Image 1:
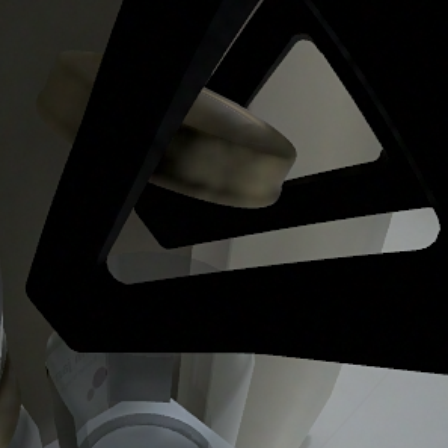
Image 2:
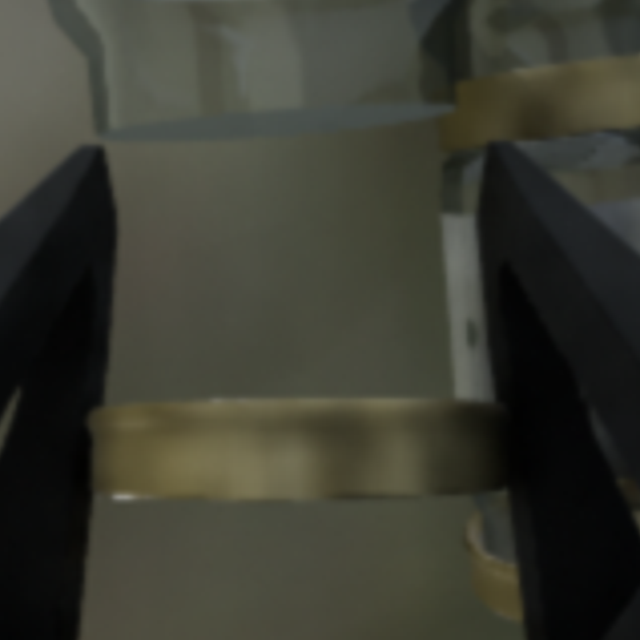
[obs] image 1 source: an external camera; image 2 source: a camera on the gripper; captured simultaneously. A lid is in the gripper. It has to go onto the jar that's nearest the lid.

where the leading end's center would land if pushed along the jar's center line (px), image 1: [151, 294]

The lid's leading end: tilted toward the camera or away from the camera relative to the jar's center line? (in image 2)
away
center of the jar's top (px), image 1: [153, 295]
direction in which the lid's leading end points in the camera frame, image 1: [-0.41, 0.71, 0.57]
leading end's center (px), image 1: [161, 140]

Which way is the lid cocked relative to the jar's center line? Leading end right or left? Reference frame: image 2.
right

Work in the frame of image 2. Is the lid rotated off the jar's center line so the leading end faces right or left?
right

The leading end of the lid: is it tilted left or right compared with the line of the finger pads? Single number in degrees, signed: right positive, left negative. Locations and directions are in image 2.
0
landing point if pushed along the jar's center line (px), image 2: [275, 126]
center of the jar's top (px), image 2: [276, 126]
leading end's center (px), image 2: [298, 418]
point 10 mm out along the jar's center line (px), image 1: [155, 254]

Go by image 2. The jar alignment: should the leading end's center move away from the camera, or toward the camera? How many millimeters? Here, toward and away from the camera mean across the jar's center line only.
0.5 mm toward

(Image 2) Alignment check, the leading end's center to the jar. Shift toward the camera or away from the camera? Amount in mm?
0.5 mm toward
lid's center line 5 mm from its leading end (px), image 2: [299, 461]
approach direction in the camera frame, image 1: [-0.10, 0.79, 0.61]
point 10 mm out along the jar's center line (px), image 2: [283, 213]

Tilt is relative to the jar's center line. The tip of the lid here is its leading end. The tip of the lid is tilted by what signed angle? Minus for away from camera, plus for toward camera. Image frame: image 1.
-2°

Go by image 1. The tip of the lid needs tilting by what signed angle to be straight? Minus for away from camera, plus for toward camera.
+2°
